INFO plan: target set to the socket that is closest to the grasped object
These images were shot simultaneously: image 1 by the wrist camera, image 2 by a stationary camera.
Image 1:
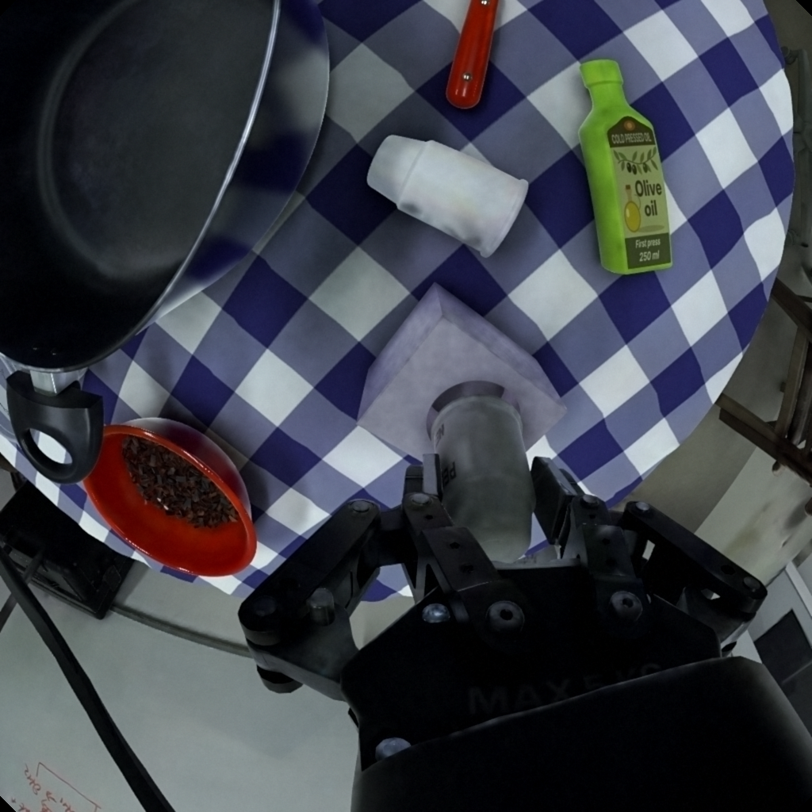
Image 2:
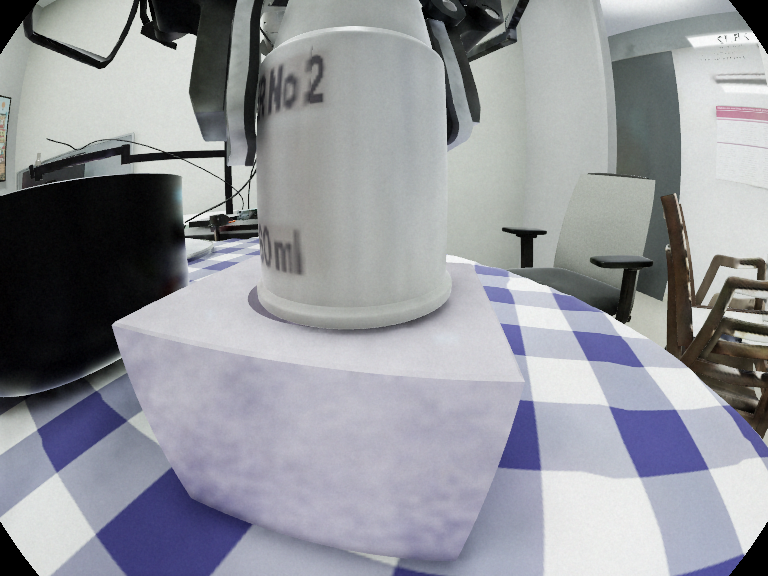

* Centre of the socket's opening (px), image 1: (474, 423)
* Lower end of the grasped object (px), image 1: (476, 432)
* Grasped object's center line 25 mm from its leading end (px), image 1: (482, 466)
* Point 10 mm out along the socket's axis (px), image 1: (476, 434)
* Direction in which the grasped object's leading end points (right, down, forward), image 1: [0.05, -0.56, 0.82]
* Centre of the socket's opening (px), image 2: (343, 287)
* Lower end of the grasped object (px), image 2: (354, 283)
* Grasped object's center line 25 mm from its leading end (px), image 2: (351, 176)
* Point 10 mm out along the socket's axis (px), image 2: (342, 247)
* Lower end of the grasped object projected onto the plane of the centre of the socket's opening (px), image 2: (354, 291)
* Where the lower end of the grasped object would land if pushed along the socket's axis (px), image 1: (476, 430)

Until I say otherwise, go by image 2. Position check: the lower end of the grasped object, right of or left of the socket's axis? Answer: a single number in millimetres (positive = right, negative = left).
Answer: +2.7

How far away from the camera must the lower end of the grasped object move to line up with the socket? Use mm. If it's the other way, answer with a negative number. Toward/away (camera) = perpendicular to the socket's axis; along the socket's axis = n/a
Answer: +3.4

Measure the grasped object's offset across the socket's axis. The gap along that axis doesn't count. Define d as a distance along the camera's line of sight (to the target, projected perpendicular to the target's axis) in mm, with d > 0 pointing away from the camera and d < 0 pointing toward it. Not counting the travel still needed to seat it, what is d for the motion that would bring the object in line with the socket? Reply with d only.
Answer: 3.4

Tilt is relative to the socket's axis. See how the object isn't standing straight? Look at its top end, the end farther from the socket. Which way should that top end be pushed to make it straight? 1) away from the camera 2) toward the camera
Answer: 1

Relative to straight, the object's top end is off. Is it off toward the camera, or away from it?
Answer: toward

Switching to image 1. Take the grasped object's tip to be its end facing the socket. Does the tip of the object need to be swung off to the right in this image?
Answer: No.

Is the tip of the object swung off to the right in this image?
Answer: Yes.
